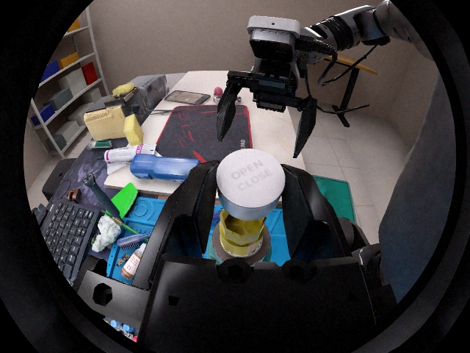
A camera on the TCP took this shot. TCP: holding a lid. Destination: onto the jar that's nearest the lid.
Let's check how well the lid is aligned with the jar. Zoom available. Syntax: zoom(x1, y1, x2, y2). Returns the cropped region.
zoom(200, 140, 330, 270)
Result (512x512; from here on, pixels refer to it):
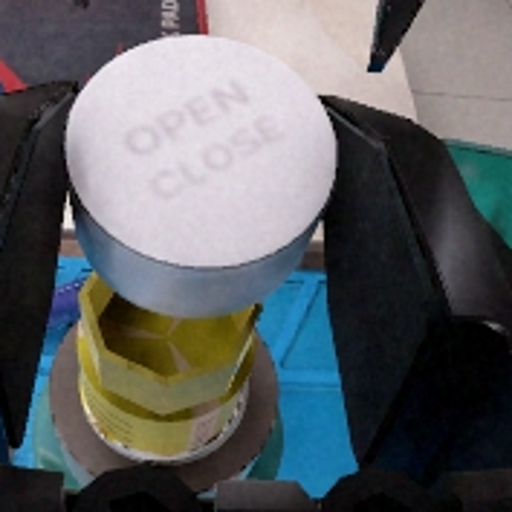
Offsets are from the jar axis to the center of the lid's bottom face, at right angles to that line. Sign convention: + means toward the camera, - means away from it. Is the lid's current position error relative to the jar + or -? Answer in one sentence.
The error is -.
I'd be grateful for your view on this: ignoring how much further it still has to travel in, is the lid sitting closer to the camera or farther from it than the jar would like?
farther
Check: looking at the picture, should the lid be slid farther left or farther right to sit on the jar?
Farther left
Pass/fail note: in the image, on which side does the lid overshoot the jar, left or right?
Right
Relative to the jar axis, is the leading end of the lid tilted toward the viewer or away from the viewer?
away
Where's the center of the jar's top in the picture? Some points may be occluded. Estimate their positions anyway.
(170, 300)
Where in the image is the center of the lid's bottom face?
(193, 203)
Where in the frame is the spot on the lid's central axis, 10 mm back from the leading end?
(198, 168)
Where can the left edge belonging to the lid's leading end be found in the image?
(74, 189)
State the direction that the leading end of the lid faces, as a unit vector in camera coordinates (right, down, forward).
[0.00, 0.53, 0.85]
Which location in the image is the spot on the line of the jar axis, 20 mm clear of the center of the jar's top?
(178, 233)
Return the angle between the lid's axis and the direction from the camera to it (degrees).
28
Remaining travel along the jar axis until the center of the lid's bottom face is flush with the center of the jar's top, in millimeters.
21.7 mm
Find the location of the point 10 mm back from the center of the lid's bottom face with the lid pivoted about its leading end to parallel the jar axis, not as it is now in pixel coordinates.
(198, 159)
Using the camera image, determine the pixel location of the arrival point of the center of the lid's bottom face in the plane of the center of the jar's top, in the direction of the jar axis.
(183, 279)
